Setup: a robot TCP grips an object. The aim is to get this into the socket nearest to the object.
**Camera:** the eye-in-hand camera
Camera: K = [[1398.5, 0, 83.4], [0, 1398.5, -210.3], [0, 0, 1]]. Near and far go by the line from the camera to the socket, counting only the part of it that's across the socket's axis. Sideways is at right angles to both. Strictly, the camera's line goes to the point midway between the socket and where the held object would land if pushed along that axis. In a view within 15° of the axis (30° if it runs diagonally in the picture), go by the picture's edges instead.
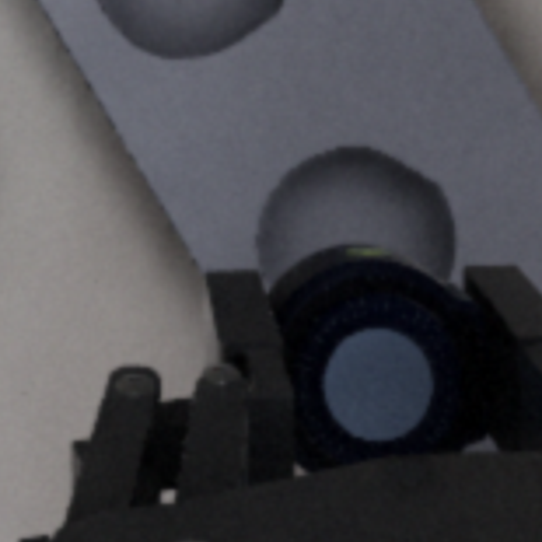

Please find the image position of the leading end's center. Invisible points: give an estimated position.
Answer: (363, 352)
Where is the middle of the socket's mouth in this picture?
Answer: (356, 242)
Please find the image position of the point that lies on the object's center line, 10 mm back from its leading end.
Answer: (381, 378)
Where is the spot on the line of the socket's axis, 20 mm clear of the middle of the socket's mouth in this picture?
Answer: (380, 282)
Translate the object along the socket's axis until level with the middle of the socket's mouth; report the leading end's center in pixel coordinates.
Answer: (291, 204)
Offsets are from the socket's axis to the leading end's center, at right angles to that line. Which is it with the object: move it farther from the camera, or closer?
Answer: Move it farther from the camera, 11.7 mm.
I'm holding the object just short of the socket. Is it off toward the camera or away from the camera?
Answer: It's off toward the camera.
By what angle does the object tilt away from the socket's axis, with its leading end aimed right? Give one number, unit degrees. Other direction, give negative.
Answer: -3
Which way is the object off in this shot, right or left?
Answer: It's off to the left.
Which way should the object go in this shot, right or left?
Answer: It should go right.
